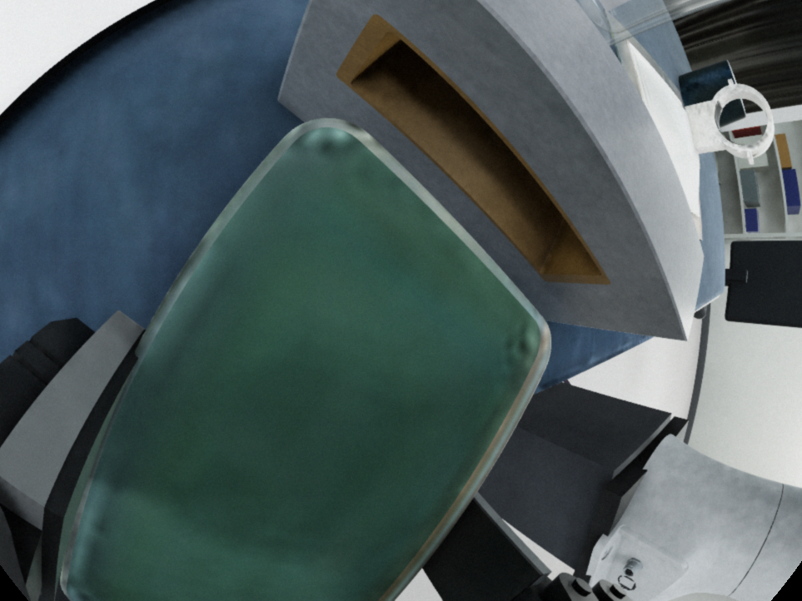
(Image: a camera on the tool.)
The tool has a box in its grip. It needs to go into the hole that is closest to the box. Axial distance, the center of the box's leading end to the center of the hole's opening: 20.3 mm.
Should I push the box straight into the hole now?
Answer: No. Turn the box 5 deg anticlockwise, as seen from its rear end. Then slide it straight in.
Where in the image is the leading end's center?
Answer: [447, 245]
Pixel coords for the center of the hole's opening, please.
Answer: [490, 177]
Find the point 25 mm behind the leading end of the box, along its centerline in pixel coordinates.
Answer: [383, 350]
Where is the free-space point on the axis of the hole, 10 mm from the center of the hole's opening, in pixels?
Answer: [471, 209]
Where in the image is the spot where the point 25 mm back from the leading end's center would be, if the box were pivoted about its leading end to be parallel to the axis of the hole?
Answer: [381, 349]
